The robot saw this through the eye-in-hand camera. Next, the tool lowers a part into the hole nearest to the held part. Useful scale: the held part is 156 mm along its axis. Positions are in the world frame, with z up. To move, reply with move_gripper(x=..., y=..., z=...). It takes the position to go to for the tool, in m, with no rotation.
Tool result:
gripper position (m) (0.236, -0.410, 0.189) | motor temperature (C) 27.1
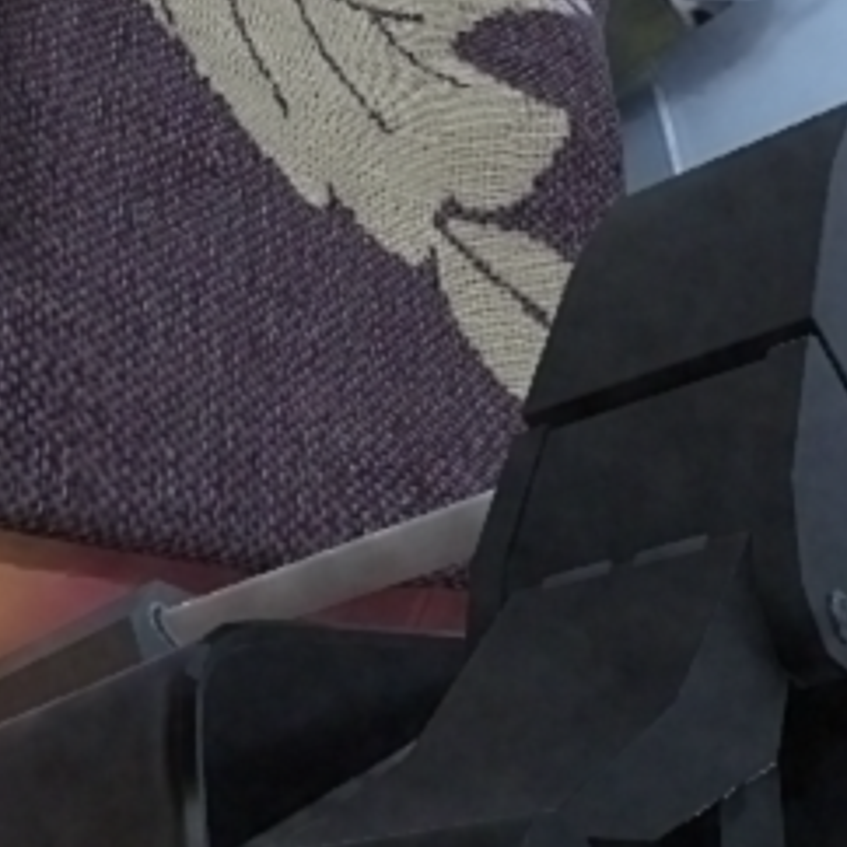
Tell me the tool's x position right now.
0.236 m
